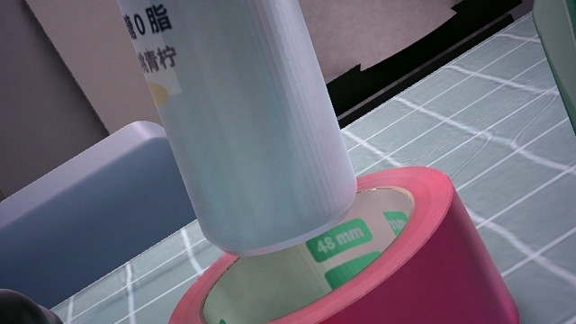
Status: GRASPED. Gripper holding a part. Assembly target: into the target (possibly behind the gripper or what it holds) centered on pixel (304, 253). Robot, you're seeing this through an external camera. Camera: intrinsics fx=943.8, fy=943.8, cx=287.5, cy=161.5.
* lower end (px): (287, 228)
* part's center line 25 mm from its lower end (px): (261, 155)
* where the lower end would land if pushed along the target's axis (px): (298, 247)
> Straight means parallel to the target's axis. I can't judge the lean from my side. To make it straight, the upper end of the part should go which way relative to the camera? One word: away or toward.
toward
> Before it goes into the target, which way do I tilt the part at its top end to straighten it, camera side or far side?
Camera side
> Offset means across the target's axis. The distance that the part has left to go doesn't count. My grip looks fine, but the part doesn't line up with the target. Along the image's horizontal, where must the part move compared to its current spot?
To the right of it.
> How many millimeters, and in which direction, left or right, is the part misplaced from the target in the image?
0.6 mm, left
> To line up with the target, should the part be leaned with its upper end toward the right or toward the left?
Its upper end should be leaned toward the left.
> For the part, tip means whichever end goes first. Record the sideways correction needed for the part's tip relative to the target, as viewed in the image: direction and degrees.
Right, 11.1°
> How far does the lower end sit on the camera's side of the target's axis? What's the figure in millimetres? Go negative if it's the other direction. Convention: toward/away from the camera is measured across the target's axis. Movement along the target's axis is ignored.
-7.7
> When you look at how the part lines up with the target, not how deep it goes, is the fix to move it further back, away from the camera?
No
